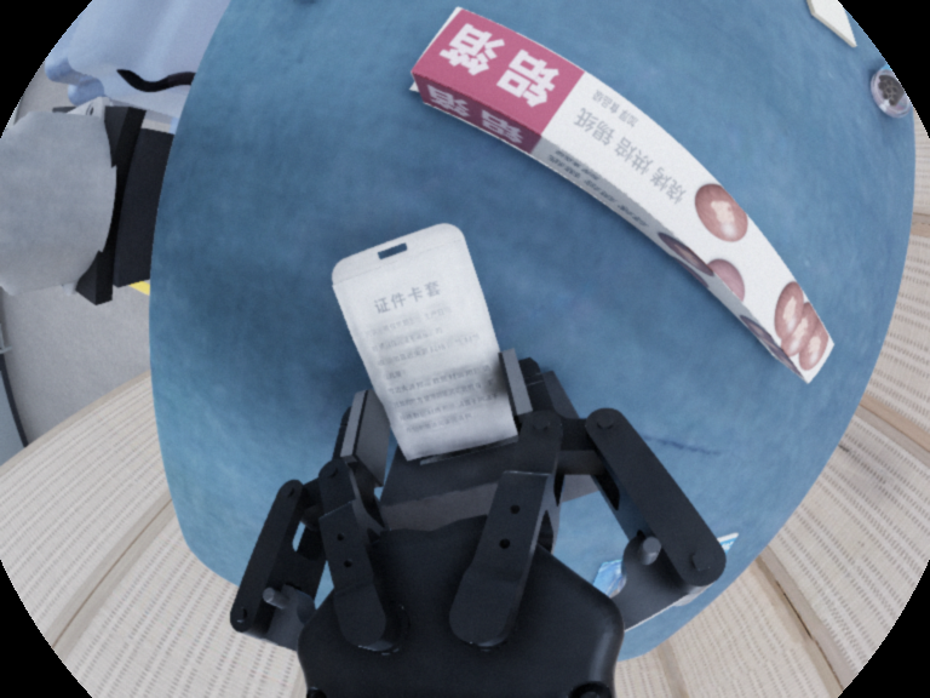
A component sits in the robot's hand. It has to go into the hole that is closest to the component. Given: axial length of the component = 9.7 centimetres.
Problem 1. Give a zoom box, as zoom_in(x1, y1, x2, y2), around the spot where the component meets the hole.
zoom_in(260, 110, 630, 480)
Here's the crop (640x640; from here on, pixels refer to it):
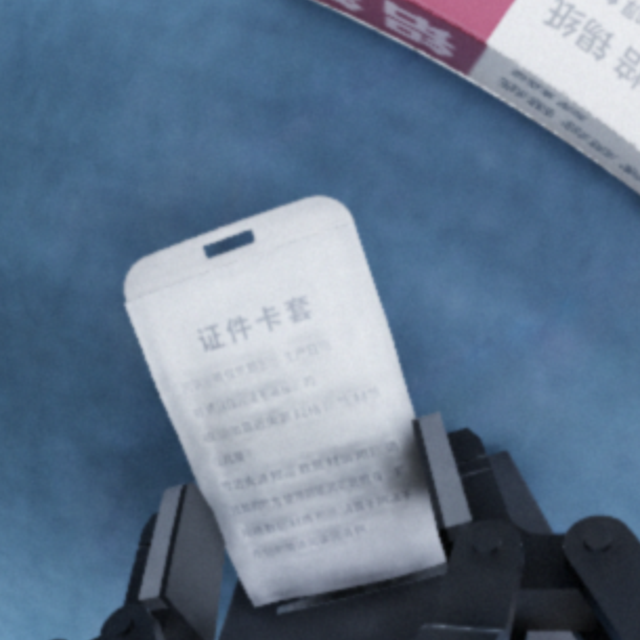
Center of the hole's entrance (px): (391, 581)
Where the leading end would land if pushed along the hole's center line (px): (355, 594)
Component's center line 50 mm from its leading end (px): (287, 415)
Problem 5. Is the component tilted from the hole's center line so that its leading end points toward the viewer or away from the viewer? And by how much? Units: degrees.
Toward, 1 degree
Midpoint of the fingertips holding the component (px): (310, 486)
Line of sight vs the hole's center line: 57 degrees
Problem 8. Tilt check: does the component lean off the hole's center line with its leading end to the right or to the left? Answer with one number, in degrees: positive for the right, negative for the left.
-1
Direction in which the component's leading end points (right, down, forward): [0.31, 0.91, 0.28]
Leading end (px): (352, 585)
